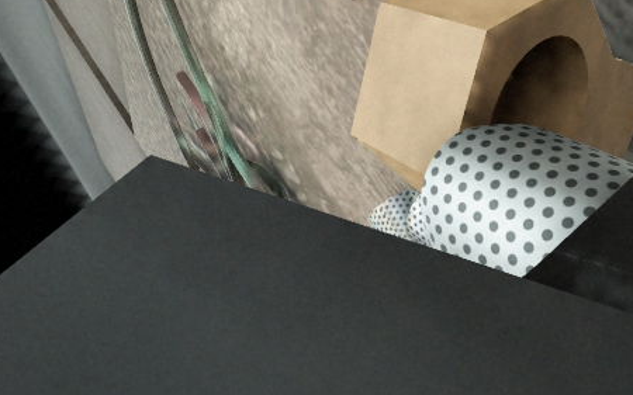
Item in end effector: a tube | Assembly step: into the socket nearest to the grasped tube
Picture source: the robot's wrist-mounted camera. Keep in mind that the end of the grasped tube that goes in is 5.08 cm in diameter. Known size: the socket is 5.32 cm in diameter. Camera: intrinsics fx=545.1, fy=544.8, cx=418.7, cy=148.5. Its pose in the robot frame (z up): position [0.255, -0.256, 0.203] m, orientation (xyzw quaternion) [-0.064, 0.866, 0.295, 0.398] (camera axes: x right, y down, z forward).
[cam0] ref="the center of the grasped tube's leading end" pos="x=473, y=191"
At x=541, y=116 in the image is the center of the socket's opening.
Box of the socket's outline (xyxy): [487, 35, 587, 191]
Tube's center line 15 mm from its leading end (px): x=512, y=214
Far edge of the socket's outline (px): x=574, y=136
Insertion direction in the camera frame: [-0.67, -0.35, 0.65]
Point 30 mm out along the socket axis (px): x=626, y=148
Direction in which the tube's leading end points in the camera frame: [-0.67, -0.36, 0.65]
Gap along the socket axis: 3.0 mm
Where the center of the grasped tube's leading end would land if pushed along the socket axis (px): x=465, y=187
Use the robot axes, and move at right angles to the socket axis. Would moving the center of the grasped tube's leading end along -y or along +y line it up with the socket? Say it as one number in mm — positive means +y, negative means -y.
-6.3
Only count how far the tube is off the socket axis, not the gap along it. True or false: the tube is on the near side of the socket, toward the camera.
True
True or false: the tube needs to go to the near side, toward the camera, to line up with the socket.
False
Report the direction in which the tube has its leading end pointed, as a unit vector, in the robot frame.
[1.00, -0.01, -0.01]
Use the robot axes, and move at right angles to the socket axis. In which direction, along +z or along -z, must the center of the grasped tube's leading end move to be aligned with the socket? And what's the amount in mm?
36.9 mm -z
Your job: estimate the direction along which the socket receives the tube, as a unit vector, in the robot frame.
[1.00, 0.00, 0.00]
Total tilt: 1°
